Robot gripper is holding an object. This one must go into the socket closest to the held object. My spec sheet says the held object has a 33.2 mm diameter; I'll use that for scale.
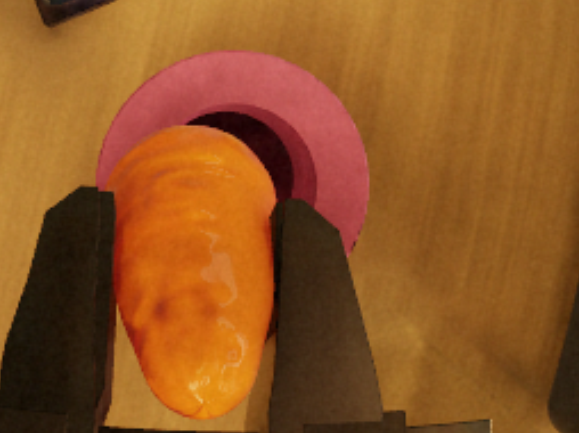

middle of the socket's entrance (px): (234, 187)
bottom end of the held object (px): (188, 195)
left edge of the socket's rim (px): (149, 187)
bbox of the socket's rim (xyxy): [149, 103, 317, 269]
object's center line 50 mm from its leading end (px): (200, 362)
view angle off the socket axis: 5°
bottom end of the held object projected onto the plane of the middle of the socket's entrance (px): (188, 191)
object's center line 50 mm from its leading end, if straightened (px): (189, 220)

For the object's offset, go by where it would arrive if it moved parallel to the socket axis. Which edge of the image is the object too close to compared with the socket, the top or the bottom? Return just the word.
bottom

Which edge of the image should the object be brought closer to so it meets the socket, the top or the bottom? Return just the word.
top

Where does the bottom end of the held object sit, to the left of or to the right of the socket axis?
left

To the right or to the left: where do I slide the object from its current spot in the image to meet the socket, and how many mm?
To the right, 10 mm

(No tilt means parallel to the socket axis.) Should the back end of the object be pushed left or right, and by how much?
Left, 2°

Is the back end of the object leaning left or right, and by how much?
Right, 2°

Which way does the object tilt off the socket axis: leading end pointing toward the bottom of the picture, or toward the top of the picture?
up

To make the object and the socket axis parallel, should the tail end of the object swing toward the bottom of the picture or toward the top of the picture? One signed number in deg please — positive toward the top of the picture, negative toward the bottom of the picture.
25
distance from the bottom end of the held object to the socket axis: 10 mm
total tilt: 25°
